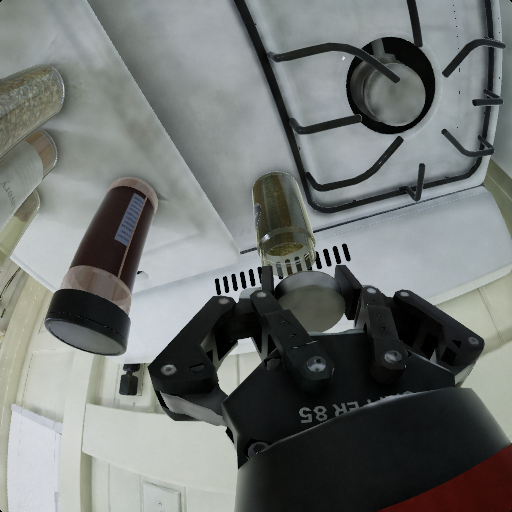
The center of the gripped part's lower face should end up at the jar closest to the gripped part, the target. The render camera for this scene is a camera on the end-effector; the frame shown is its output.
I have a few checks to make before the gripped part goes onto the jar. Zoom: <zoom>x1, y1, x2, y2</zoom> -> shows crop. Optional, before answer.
<zoom>220, 220, 340, 340</zoom>
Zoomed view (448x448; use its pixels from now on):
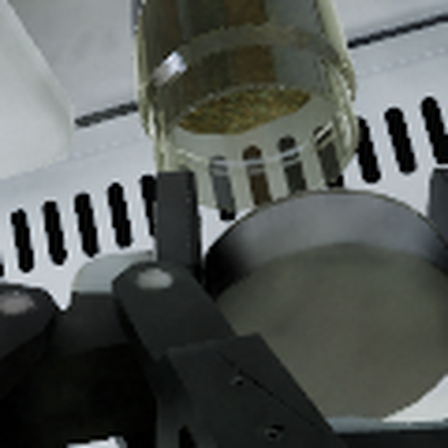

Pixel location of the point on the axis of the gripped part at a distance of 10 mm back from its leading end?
[331, 333]

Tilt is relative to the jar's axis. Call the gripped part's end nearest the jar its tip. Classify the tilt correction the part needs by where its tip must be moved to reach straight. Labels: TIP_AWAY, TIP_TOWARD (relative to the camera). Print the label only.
TIP_TOWARD

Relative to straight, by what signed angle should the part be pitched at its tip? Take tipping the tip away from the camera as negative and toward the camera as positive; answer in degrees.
+18°

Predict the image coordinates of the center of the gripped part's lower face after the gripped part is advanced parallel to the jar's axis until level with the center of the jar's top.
[294, 144]

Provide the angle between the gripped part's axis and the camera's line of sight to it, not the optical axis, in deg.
44

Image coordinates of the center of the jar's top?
[257, 152]

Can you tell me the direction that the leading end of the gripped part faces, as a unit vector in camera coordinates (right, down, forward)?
[0.03, -0.55, 0.84]

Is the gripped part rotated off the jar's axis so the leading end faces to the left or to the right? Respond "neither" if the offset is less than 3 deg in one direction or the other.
neither

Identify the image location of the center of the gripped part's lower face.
[323, 292]

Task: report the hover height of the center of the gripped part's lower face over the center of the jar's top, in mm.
32.7

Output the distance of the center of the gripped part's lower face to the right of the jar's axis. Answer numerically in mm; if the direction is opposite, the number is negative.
7.3

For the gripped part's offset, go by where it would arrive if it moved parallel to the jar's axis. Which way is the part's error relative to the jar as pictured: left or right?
Right
